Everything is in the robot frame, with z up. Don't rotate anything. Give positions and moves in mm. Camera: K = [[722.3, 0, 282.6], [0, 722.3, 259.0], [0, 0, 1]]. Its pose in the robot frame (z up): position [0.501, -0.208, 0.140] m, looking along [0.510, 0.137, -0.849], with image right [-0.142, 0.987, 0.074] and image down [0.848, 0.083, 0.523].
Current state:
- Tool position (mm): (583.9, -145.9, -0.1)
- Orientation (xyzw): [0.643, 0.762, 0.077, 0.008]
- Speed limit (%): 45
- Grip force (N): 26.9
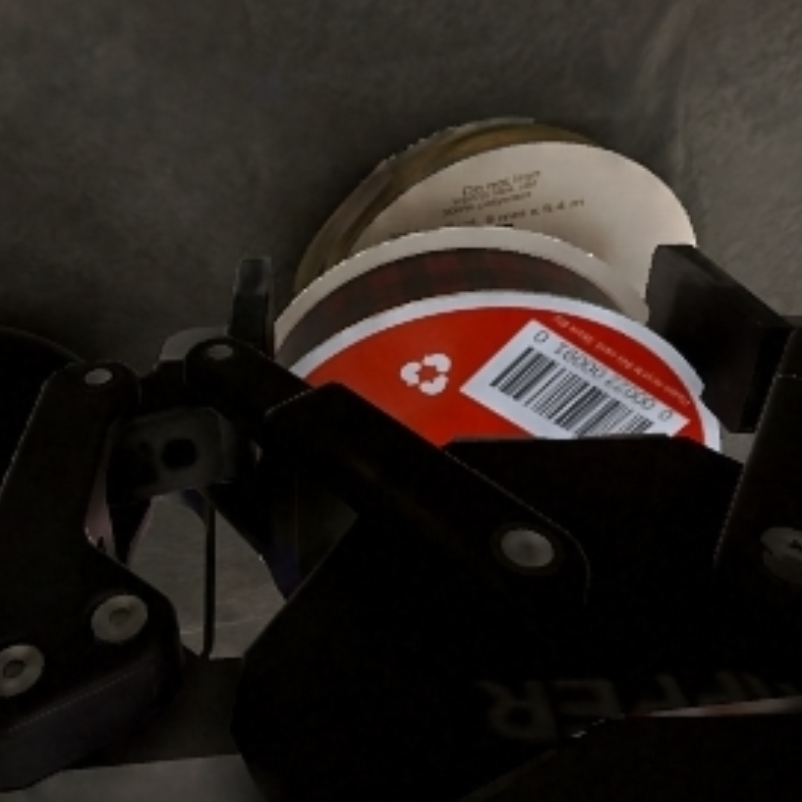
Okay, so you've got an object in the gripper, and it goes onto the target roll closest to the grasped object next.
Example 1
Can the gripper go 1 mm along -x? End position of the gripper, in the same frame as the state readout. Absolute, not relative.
(582.9, -145.9, -0.1)
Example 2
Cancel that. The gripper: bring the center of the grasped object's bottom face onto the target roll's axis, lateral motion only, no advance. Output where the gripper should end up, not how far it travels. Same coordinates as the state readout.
(577.1, -139.8, -0.1)
